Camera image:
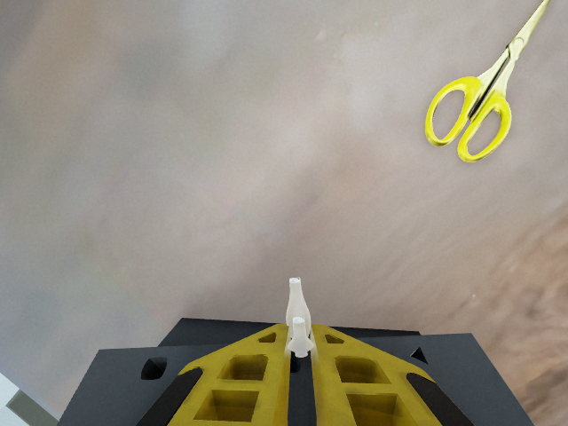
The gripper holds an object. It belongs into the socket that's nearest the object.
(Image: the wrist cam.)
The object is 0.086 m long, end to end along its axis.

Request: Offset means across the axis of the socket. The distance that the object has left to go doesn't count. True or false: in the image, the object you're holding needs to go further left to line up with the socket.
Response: True
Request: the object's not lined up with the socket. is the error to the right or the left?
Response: to the right
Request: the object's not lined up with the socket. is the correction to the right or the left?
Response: to the left
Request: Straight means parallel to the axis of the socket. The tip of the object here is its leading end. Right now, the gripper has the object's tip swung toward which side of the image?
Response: Right
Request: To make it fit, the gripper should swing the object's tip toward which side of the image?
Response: Left
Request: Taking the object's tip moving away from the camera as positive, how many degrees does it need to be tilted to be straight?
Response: -13°
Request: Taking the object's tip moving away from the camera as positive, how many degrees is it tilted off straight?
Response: 13°
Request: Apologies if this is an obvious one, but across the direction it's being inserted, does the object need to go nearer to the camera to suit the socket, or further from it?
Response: nearer
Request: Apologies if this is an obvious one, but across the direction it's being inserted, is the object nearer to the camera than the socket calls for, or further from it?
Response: further
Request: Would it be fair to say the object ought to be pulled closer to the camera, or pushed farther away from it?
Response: pulled
